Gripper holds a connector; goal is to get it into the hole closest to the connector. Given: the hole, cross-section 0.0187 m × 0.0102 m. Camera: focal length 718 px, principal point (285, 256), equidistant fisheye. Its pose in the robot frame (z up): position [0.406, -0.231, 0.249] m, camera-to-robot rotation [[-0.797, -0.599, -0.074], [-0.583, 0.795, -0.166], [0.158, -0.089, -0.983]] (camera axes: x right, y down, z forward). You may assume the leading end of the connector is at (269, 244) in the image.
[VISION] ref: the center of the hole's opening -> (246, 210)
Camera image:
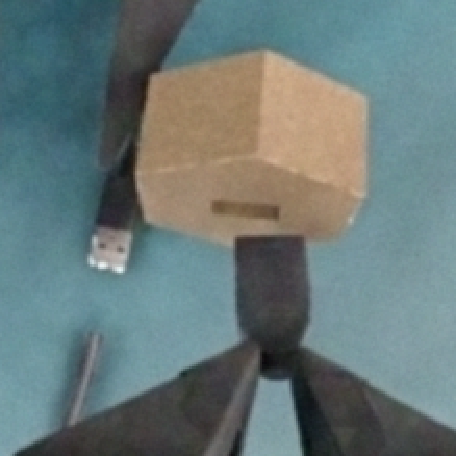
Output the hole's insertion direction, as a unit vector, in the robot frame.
[0.50, -0.84, -0.22]

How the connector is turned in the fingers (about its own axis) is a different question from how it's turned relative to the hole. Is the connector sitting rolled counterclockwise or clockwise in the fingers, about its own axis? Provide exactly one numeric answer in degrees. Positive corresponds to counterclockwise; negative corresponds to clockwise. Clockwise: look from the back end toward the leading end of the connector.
-3

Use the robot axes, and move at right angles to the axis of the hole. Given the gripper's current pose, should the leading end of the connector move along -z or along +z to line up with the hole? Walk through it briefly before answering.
Move right ≈ -6.3 mm, along [-0.84, -0.53, 0.11]
Move to the far side ≈ 5.6 mm, along [-0.21, 0.13, -0.97]
z: -6.3 × 0.11 + 5.6 × -0.97 = -6.1 mm
Answer: -z

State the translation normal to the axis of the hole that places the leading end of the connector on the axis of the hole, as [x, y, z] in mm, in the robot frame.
[4.1, 4.0, -6.1]

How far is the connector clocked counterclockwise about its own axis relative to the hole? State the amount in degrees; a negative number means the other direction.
2

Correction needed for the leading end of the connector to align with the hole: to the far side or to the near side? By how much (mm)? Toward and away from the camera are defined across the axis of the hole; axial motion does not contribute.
Far side, 5.6 mm

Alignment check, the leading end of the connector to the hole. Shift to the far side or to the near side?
Far side

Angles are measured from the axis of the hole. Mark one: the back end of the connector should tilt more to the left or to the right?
left

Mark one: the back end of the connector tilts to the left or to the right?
right

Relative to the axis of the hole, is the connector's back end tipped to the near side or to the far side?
Near side

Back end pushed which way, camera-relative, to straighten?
Away from the camera.

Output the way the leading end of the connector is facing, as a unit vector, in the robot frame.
[0.52, -0.73, -0.45]

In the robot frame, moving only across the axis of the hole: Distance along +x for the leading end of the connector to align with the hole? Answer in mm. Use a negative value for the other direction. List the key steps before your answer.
Move right ≈ -6.3 mm, along [-0.84, -0.53, 0.11]
Move to the far side ≈ 5.6 mm, along [-0.21, 0.13, -0.97]
x: -6.3 × -0.84 + 5.6 × -0.21 = 4.1 mm
Answer: 4.1

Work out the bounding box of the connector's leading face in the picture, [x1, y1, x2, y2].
[233, 233, 306, 254]

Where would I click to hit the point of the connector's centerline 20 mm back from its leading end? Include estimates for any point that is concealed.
(273, 316)

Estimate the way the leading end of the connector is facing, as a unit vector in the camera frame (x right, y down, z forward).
[-0.06, -0.85, 0.53]

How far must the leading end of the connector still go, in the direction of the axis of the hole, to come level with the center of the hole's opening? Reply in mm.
10.6 mm

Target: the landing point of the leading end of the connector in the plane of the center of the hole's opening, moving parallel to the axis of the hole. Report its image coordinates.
(271, 204)

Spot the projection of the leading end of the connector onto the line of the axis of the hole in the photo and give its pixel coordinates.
(243, 249)

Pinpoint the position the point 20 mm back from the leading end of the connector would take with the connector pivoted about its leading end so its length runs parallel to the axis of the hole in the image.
(263, 323)
